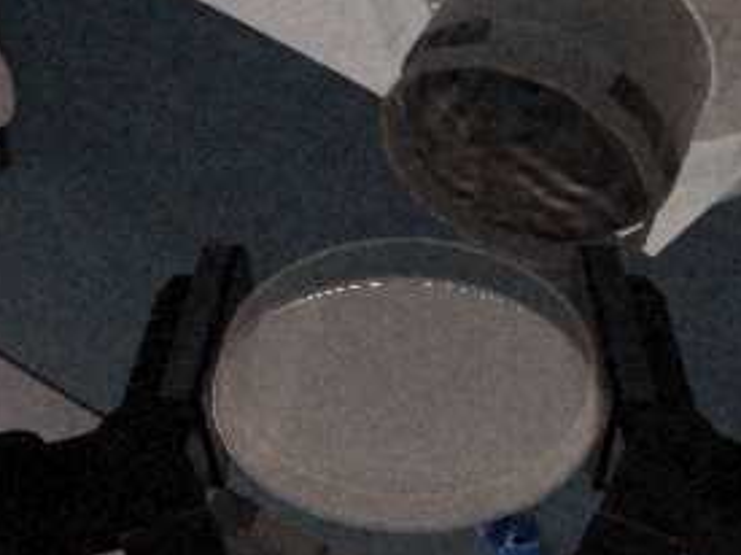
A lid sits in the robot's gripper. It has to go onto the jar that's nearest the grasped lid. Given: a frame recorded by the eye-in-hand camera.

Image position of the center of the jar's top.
(513, 174)
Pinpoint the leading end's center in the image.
(407, 385)
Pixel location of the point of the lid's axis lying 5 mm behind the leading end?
(407, 410)
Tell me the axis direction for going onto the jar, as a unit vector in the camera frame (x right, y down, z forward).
[0.44, -0.82, 0.36]
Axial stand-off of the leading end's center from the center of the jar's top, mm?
43.6 mm
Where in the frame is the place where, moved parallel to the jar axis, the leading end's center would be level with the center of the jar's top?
(513, 182)
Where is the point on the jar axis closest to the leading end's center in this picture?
(406, 378)
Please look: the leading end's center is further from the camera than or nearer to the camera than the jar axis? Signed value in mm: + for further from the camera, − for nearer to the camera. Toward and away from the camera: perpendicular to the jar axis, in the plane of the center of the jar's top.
2.1
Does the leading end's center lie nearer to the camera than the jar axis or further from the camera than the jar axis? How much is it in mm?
2.1 mm further
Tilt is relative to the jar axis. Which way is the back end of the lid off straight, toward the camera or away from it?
Toward the camera, by 22°.
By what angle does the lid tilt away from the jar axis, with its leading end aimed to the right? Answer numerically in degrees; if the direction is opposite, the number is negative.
-19
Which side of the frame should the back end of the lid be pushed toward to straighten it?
Left
